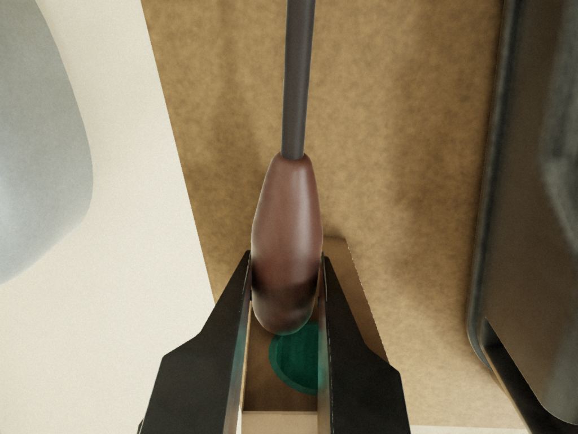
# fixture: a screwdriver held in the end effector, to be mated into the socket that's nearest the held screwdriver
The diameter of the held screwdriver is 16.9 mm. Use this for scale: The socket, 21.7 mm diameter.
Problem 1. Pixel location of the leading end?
(282, 319)
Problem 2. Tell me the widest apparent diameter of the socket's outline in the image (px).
84
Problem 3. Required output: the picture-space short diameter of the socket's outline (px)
64
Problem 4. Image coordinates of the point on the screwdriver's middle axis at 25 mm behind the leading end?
(286, 254)
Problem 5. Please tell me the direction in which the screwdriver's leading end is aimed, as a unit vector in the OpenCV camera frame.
[-0.05, 0.80, 0.59]
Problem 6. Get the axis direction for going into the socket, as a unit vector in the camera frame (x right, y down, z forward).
[-0.07, 0.89, 0.44]
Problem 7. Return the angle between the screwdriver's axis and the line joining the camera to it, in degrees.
38
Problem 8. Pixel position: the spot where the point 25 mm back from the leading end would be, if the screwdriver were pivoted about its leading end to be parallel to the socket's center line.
(287, 243)
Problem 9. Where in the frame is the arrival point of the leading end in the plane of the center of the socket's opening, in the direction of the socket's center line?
(281, 324)
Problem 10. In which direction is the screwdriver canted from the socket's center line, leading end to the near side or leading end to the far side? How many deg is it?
10° to the far side
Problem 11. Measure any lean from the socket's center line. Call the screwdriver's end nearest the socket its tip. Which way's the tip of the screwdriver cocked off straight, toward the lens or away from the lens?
Away
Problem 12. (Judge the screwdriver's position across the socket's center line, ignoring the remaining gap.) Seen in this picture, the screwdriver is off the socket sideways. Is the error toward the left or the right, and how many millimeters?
Toward the left, 10.3 mm
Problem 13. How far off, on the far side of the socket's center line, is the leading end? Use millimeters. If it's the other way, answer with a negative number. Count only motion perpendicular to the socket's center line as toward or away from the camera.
9.1
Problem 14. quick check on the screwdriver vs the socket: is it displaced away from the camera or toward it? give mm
away from the camera, 9.1 mm
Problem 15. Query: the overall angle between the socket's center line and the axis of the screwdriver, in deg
10
